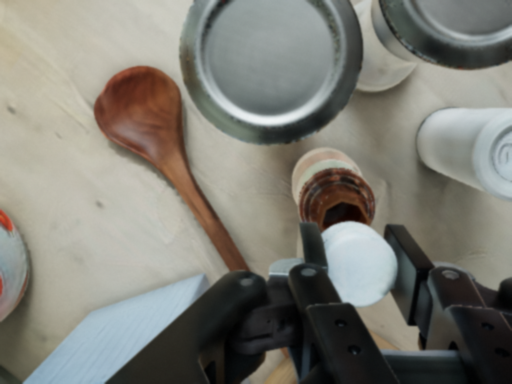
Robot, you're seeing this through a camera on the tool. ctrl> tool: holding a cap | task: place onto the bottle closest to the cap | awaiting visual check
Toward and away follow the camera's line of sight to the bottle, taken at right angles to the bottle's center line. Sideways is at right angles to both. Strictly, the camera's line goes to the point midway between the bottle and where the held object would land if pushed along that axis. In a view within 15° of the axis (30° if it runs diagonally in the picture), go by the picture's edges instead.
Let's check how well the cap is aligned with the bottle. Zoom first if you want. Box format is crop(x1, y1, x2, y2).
crop(280, 170, 450, 340)
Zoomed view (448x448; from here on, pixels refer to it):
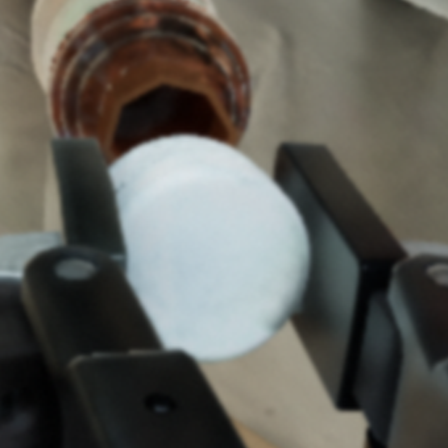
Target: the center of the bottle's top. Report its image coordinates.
x=169, y=140
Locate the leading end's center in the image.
x=180, y=230
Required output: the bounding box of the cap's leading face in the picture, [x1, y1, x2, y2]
[83, 134, 277, 324]
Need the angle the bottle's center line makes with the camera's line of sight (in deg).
16
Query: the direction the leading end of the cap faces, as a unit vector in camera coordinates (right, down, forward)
[0.01, -0.12, 0.99]
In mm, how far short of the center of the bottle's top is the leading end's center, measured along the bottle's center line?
36 mm
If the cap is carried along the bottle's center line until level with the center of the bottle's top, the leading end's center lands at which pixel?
x=155, y=164
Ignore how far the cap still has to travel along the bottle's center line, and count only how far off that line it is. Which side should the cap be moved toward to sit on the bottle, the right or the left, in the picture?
right
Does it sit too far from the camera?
Yes.
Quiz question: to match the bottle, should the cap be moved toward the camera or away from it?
Toward it
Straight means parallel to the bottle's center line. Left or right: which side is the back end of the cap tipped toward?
Right
